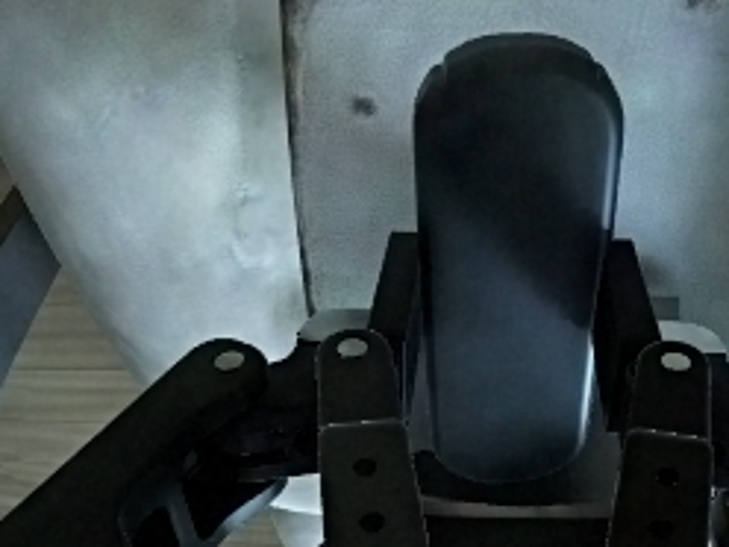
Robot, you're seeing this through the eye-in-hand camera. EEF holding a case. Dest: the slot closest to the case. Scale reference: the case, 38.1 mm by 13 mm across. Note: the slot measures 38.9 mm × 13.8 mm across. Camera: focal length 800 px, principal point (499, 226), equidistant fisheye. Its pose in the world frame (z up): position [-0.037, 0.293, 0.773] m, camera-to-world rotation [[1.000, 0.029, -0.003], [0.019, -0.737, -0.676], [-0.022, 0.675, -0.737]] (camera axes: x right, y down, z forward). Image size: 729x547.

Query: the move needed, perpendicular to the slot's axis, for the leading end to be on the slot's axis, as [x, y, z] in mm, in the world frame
[-8.2, -0.8, 0.1]
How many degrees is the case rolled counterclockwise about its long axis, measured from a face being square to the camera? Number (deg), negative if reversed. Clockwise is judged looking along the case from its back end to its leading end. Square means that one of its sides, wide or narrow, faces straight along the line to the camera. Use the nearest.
8.4
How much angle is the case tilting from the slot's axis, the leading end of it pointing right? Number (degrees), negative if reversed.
-6.6
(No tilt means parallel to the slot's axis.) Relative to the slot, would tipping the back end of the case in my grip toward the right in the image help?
No
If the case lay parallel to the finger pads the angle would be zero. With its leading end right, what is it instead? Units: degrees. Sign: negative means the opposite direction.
1.5
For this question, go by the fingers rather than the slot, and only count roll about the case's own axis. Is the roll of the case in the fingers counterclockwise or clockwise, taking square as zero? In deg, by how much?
counterclockwise, 7.0°
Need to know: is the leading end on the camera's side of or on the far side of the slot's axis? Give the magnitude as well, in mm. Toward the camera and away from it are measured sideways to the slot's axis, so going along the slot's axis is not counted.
camera's side, 1.3 mm
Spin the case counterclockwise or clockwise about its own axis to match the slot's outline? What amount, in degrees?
clockwise, 14.2°
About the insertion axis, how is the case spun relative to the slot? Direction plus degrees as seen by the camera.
CCW 14.2°
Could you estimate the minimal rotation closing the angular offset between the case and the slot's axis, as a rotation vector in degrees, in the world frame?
[8, 1, 5]
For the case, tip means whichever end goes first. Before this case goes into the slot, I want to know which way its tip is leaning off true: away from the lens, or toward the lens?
Toward the lens
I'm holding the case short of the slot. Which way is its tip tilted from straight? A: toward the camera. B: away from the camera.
A
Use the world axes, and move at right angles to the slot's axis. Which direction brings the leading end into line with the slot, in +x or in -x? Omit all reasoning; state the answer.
-x
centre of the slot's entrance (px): (477, 477)
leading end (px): (507, 468)
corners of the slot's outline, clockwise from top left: (410, 448), (554, 459), (549, 505), (399, 493)
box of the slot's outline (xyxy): [399, 448, 554, 505]
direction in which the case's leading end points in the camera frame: [-0.02, 0.83, 0.56]
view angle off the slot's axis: 30.3°
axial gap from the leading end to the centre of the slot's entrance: 4.1 mm
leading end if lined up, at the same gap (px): (475, 469)
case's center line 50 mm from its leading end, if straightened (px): (490, 346)
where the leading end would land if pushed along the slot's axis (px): (509, 476)
